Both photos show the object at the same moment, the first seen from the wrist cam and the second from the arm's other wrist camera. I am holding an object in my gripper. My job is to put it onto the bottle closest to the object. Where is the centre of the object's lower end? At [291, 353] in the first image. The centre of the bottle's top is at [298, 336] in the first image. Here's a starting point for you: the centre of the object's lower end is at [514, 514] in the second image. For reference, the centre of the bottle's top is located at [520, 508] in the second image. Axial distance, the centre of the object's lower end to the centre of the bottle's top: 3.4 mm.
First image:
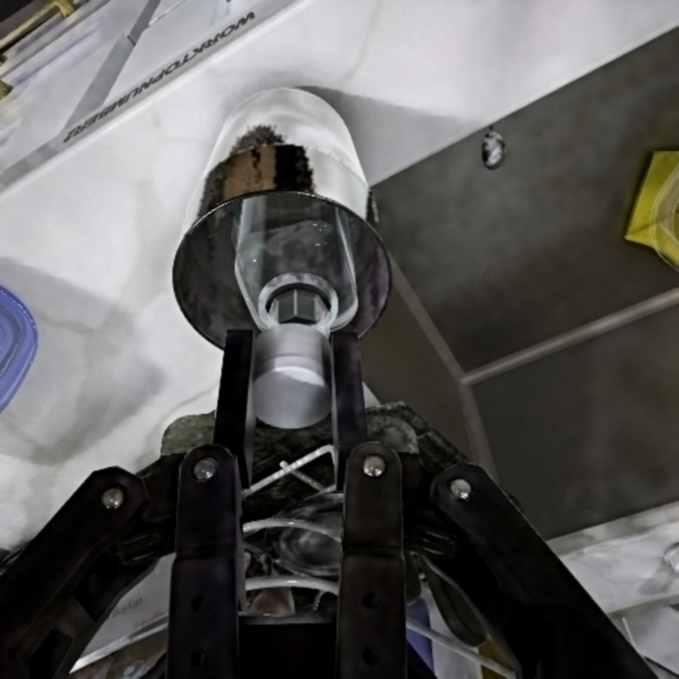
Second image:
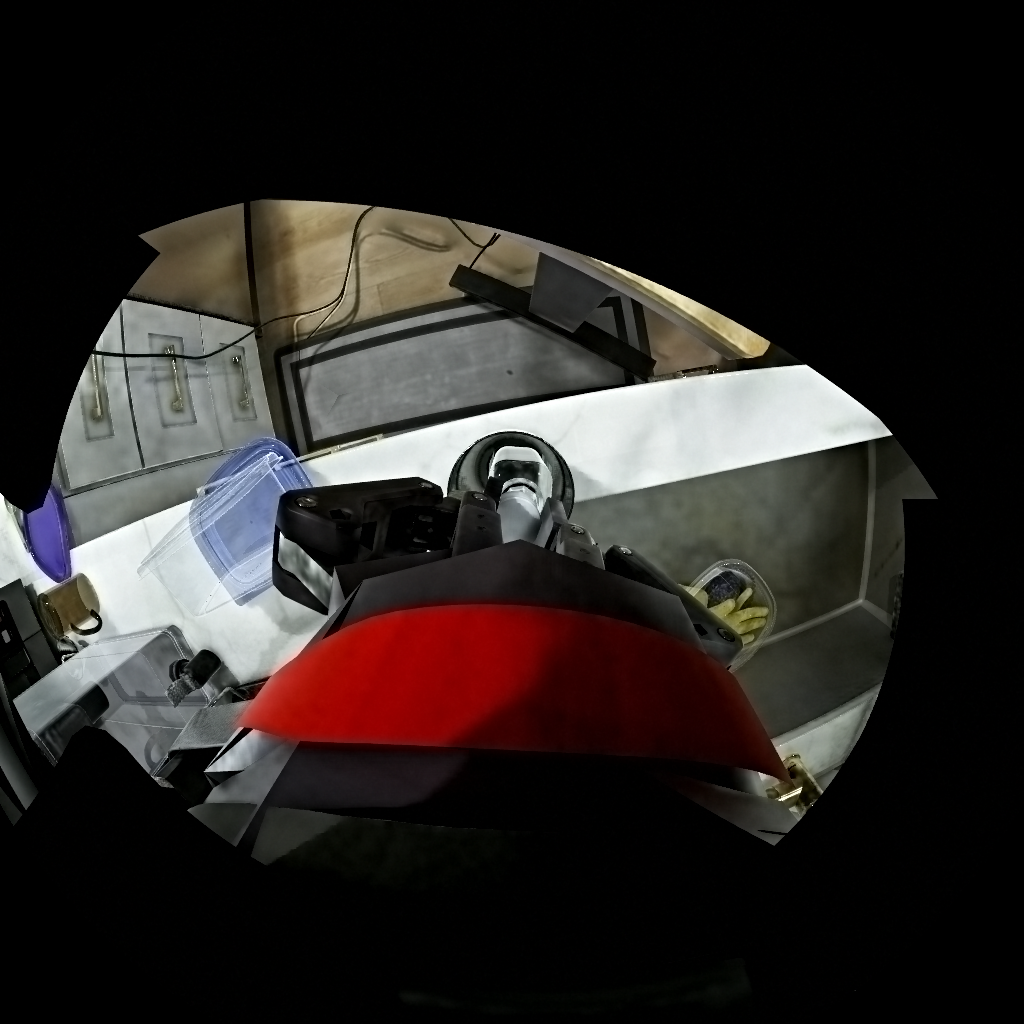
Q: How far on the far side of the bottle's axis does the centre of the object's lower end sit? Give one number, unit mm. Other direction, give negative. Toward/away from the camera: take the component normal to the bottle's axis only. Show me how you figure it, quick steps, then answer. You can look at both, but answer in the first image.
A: The first image: leading end at [291, 353], bottle at [298, 336]
The second image: leading end at [514, 514], bottle at [520, 508]
Let g be the gap along the axis, d the offset away from the first image's camera, and s the offset to the right in the first image
s ≈ -2.0 mm
In the first image it looks 4.8 mm out along the axis: 0.67 g + 0.74 d + 0.01 s = 4.8
In the second image it looks 2.9 mm out along the axis: 0.24 g + 0.87 d + 0.42 s = 2.9
Solving: g = 3.5 mm, d = 3.3 mm
Answer: 3.3

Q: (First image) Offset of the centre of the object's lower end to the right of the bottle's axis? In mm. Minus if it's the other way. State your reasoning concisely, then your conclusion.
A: Leading end at [291, 353], bottle at [298, 336]
Gap along the axis ≈ 3.4 mm
Pushed straight on, it lands at [291, 345]
Its miss has a component of 6.8 px left
Scale that way ≈ 3.46 px/mm
Offset = 6.8 / 3.46 = 2.0 mm
Answer: -2.0
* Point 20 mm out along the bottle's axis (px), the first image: [299, 387]
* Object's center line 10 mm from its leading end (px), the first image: [291, 377]
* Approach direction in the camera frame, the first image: [-0.06, -0.68, 0.73]
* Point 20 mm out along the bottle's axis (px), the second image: [521, 519]
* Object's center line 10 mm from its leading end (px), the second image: [514, 519]
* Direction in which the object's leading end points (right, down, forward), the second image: [-0.01, -0.21, 0.98]
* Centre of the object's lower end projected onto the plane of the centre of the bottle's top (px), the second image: [514, 513]
